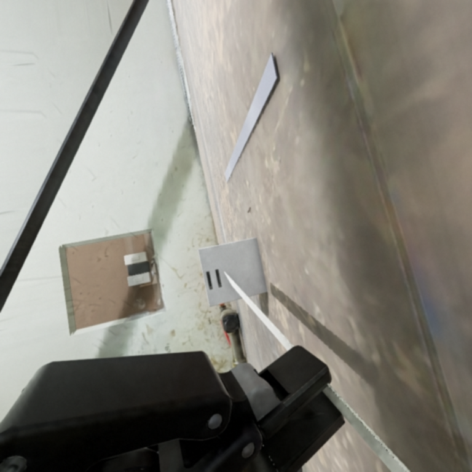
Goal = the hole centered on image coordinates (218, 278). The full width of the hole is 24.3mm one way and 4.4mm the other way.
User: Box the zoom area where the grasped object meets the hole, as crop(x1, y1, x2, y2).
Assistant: crop(190, 210, 290, 310)
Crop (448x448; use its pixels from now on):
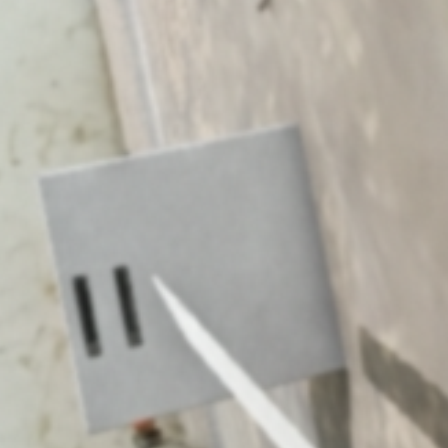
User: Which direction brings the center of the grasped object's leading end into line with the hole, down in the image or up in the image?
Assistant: Down
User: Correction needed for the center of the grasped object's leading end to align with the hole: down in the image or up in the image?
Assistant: Down
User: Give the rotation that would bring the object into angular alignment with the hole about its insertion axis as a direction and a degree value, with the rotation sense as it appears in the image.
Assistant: clockwise 19 deg
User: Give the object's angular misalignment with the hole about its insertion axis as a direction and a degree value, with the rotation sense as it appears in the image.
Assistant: anticlockwise 19 deg
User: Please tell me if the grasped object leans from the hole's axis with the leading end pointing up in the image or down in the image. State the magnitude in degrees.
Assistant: Up, 9°
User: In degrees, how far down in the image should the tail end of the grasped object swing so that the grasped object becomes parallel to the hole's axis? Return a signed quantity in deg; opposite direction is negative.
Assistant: -9
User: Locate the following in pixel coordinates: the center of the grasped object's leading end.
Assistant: [171, 307]
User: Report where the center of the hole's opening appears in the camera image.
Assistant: [128, 306]
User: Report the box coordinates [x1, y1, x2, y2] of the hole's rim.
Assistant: [112, 264, 143, 348]
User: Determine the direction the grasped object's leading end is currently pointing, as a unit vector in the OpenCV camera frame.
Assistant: [-0.30, -0.11, 0.95]
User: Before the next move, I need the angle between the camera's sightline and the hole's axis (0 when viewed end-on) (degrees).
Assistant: 10°
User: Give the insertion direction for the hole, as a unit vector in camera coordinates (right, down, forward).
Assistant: [-0.19, 0.05, 0.98]
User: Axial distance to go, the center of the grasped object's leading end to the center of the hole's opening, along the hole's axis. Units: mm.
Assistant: Hard to tell when looking along the axis: probably 20 to 51 mm. A side view would settle it.
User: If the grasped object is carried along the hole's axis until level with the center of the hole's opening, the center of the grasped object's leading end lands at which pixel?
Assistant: [158, 293]
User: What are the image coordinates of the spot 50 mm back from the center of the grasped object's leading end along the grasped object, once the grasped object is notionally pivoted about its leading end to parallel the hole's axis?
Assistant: [204, 340]
